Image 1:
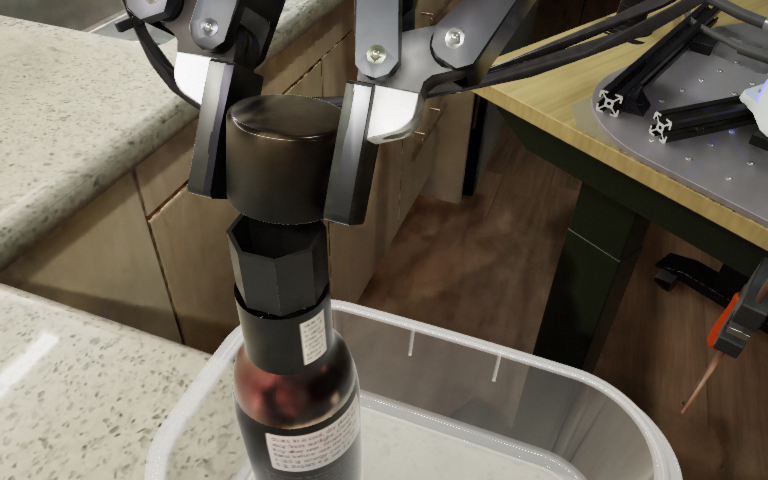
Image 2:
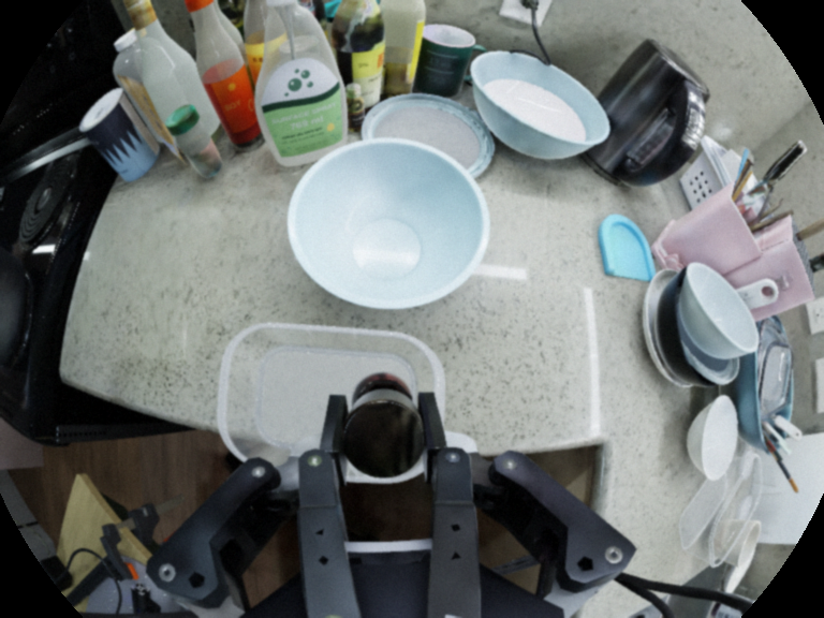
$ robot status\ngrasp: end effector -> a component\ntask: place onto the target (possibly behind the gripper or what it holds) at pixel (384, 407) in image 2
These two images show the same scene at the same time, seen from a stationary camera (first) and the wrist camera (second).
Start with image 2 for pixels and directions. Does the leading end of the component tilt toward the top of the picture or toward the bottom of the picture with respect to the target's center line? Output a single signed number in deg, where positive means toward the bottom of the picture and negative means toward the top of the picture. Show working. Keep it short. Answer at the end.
Leading end at [384, 424]
20 mm back along its center line: [383, 437]
If it were straight, that would be at [385, 429]
The difference has a component of 8.5 px toward the bottom of the picture
At about 2.39 px/mm, that's 8.5 / 2.39 = 3.6 mm
Its tail end leans asin(3.6 / 20) = 10° that way, so its leading end points toward the top of the picture
Answer: -10
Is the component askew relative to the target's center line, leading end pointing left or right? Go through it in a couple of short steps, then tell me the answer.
Leading end at [384, 424]
20 mm back along its center line: [383, 437]
If it were straight, that would be at [385, 429]
The difference has a component of 1.6 px left
At about 2.47 px/mm, that's 1.6 / 2.47 = 0.6 mm
Its tail end leans asin(0.6 / 20) = 2° that way, so its leading end points right
Answer: right
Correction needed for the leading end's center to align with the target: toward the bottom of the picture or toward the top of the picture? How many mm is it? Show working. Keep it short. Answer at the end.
Leading end at [384, 424], target at [384, 407]
Gap along the axis ≈ 6.8 mm
Pushed straight on, it lands at [384, 422]
Its miss has a component of 15.1 px toward the bottom of the picture
Scale that way ≈ 2.0 px/mm
Offset = 15.1 / 2.0 = 7.6 mm
Answer: 7.6 mm up
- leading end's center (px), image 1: [286, 196]
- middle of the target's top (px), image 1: [276, 229]
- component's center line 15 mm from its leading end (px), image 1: [287, 148]
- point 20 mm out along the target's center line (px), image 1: [269, 172]
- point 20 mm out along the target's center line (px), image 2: [385, 409]
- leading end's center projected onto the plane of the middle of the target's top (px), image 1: [288, 214]
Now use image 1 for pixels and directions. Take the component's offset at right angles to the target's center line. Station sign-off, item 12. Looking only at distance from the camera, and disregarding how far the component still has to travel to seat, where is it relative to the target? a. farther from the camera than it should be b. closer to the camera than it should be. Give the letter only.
a
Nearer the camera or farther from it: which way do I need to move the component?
Nearer the camera.
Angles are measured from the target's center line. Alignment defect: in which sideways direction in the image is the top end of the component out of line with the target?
Right
